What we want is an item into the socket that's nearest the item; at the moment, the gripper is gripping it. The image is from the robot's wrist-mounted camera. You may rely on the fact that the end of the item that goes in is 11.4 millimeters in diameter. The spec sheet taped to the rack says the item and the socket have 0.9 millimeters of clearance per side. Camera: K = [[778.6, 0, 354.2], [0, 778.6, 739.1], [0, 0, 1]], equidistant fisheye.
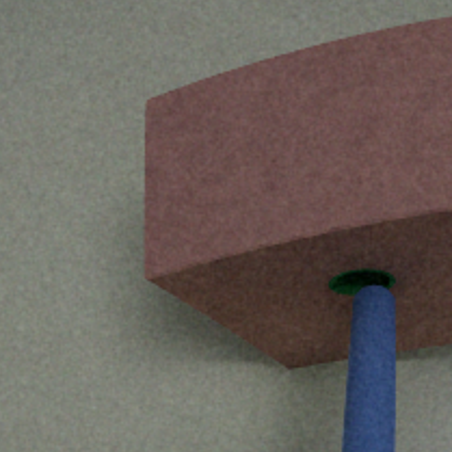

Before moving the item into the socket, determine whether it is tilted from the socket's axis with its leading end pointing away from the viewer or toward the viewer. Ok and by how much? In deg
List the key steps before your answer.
If it were straight, the item would be seen about 67° from end-on
It's seen about 55° from end-on
Its tail end leans 67 - 55 = 12° toward the viewer, so its leading end points away from the viewer
Answer: Away, 12°
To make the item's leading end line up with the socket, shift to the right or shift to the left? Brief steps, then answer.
Leading end at [374, 293], socket at [362, 282]
Gap along the axis ≈ 2.4 mm
Pushed straight in, it lands at [373, 285]
Its miss has a component of 11.5 px to the right
Scale that way ≈ 4.23 px/mm
Offset = 11.5 / 4.23 = 2.7 mm
Answer: Left
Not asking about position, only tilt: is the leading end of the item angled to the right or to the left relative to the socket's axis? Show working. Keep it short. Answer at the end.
Leading end at [374, 293]
30 mm back along its center line: [370, 400]
If it were straight, that would be at [384, 410]
The difference has a component of 13.3 px to the left
At about 4.41 px/mm, that's 13.3 / 4.41 = 3.0 mm
Its tail end leans asin(3.0 / 30) = 6° that way, so its leading end points to the right
Answer: Right
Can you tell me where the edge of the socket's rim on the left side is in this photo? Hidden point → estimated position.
[333, 285]
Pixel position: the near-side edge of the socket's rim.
[360, 271]
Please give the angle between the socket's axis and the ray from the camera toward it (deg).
66°
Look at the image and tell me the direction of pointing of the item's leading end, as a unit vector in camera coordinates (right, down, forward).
[0.04, -1.00, 0.04]
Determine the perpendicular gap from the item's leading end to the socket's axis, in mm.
3.3 mm
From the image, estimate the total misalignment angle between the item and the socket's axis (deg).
13°
